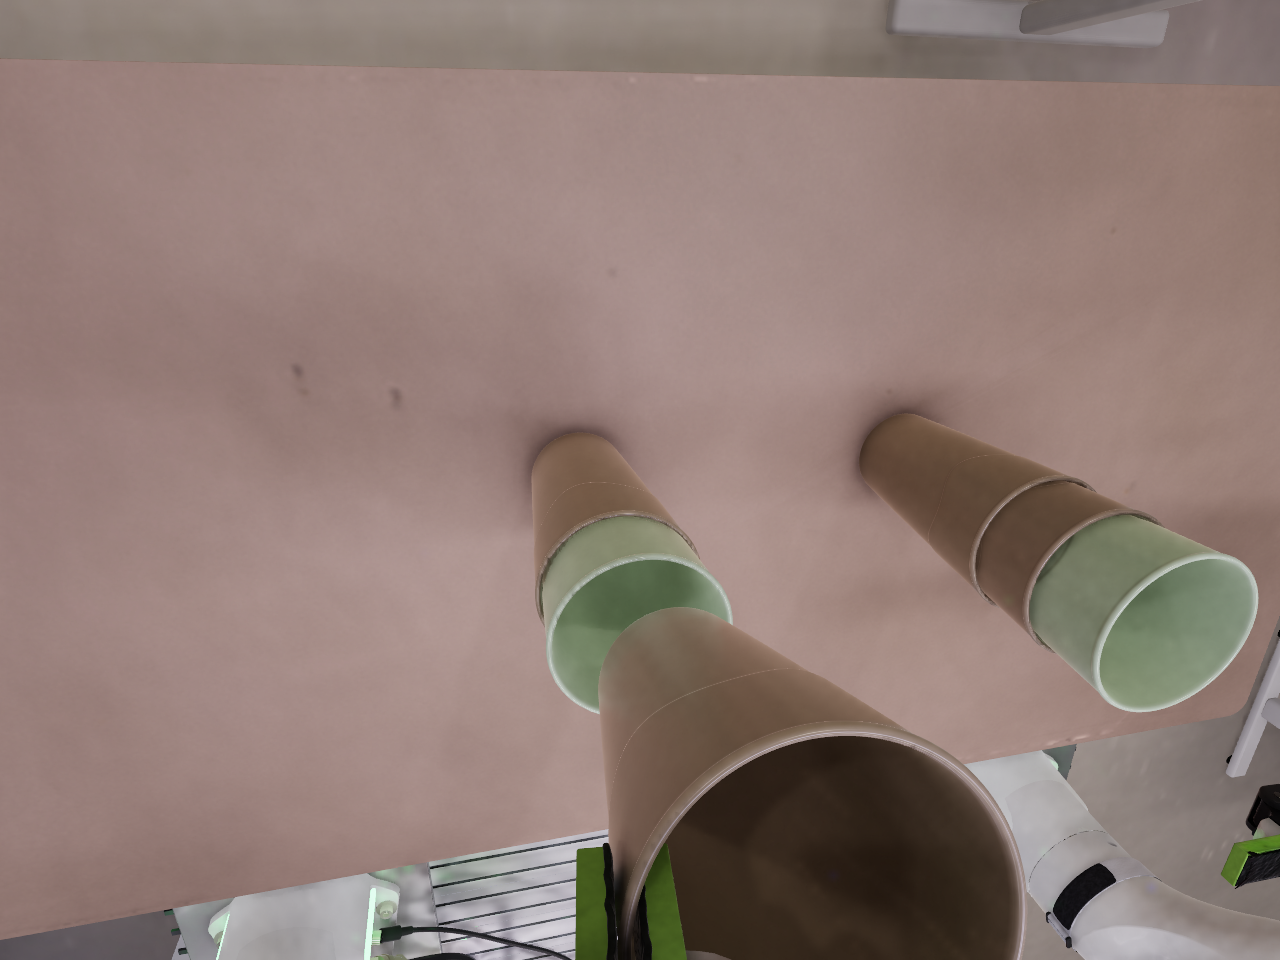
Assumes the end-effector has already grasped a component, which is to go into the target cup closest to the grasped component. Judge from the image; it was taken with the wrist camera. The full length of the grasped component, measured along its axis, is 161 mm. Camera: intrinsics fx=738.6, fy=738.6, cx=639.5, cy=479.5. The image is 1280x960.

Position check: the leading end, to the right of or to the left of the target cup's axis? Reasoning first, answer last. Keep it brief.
Leading end at [676, 684], target cup at [642, 640]
Gap along the axis ≈ 37.1 mm
Pushed straight in, it lands at [655, 634]
Its miss has a component of 14.5 px right
Scale that way ≈ 2.15 px/mm
Offset = 14.5 / 2.15 = 6.7 mm
Final answer: right
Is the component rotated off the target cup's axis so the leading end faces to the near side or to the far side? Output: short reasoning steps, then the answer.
If it were straight, the component would be seen about 41° from end-on
It's seen about 22° from end-on
Its rear end leans 41 - 22 = 19° to the near side, so its leading end points to the far side
Final answer: far side
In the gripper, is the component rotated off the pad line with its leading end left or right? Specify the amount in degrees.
4 deg left
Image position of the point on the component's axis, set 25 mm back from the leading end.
[689, 705]
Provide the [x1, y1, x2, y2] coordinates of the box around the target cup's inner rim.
[552, 561, 728, 713]
